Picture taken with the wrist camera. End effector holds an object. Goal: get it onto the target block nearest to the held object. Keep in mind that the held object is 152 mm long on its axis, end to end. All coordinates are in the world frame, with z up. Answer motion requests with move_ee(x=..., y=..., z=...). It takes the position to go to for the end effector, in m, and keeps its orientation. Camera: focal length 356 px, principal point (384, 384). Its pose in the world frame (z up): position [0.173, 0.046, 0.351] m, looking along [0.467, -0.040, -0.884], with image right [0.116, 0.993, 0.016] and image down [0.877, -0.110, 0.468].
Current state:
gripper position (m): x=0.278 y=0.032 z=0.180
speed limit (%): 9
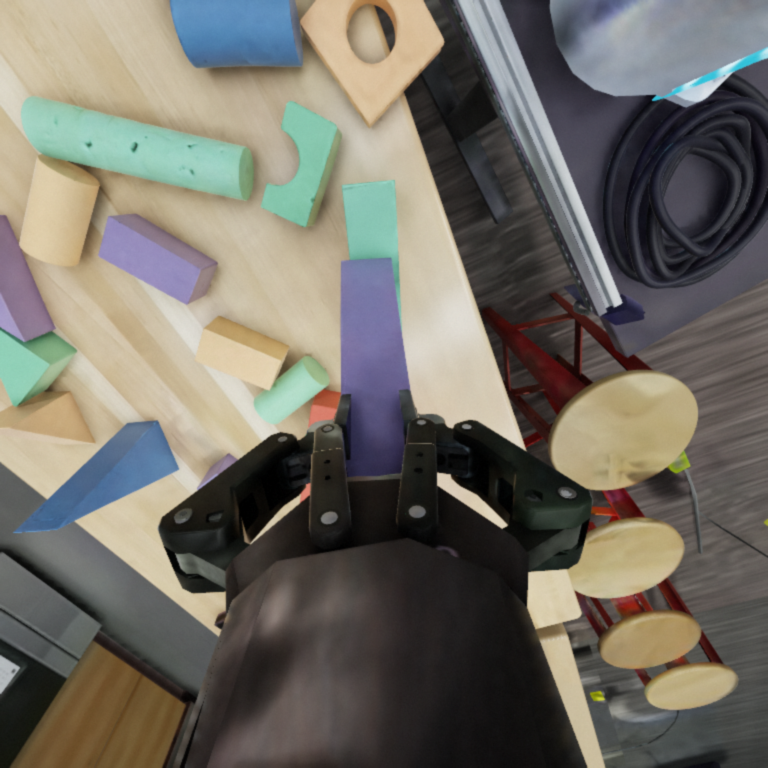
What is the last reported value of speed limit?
9%
